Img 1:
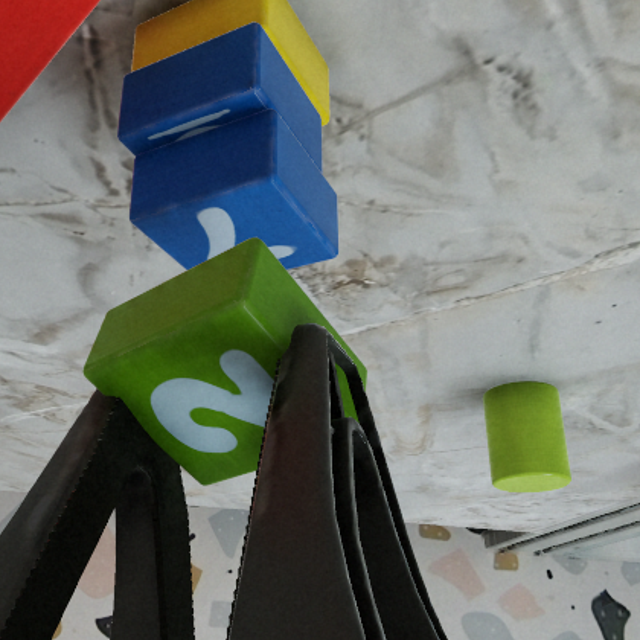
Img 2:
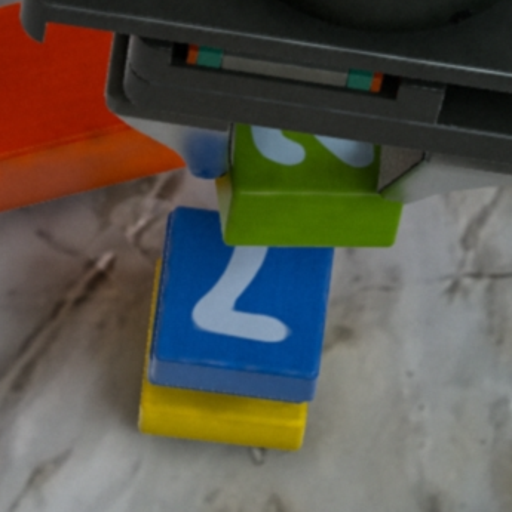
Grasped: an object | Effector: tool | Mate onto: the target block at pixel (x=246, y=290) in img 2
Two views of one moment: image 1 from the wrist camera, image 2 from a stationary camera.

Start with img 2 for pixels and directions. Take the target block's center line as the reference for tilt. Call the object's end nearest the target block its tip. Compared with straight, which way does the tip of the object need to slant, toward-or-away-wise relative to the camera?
Away from the camera
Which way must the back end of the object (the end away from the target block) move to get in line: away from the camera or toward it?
Toward it
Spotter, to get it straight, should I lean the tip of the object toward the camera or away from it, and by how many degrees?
Away from the camera, 23°
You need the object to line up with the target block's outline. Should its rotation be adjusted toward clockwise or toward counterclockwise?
It should be adjusted toward clockwise.
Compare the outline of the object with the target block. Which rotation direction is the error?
Counterclockwise
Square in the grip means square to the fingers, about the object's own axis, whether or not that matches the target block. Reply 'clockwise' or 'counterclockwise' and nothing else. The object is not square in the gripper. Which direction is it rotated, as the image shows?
counterclockwise
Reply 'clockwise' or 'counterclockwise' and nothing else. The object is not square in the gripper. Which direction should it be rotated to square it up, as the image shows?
clockwise
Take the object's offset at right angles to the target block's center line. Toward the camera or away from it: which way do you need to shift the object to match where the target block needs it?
Toward
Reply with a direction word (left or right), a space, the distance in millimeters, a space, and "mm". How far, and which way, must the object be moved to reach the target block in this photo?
left 6 mm
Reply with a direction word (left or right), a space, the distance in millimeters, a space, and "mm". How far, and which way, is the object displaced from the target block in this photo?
right 6 mm
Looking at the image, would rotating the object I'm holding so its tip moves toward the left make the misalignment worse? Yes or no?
Yes
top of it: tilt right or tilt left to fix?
left
